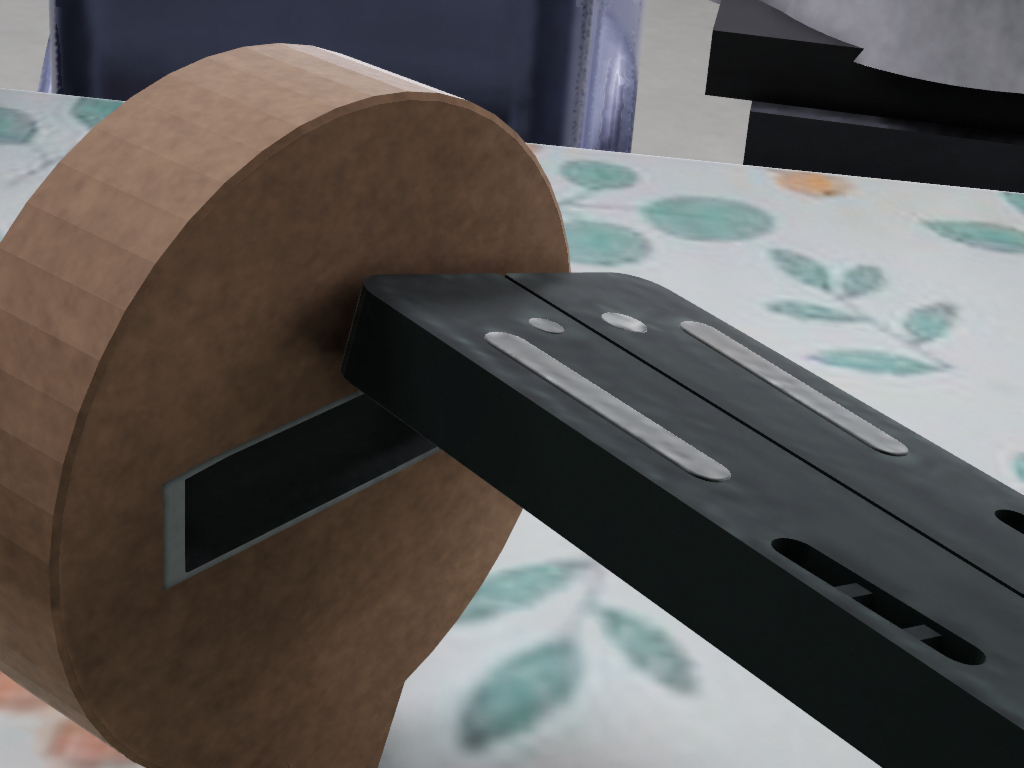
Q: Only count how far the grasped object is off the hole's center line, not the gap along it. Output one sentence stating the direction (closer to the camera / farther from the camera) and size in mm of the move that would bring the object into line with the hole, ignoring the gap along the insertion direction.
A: Move it 10.5 mm closer to the camera.
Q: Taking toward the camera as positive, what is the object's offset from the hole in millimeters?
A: -10.5 mm
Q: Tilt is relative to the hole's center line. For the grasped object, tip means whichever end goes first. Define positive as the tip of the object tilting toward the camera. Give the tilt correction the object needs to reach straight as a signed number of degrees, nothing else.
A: 7
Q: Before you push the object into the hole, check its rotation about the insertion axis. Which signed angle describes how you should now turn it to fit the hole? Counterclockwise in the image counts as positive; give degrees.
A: +13°
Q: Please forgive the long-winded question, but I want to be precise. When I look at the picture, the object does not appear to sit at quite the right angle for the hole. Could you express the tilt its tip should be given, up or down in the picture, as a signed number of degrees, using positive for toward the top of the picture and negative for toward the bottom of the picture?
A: -7°
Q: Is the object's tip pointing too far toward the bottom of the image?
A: No
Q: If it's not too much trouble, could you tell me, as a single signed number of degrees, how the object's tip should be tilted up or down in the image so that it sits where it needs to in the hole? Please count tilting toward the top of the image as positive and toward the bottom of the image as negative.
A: -7°
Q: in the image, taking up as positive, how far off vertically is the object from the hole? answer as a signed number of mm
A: +27.2 mm
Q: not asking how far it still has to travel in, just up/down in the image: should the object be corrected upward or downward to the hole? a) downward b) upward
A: a
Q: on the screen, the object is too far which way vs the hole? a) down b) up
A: b
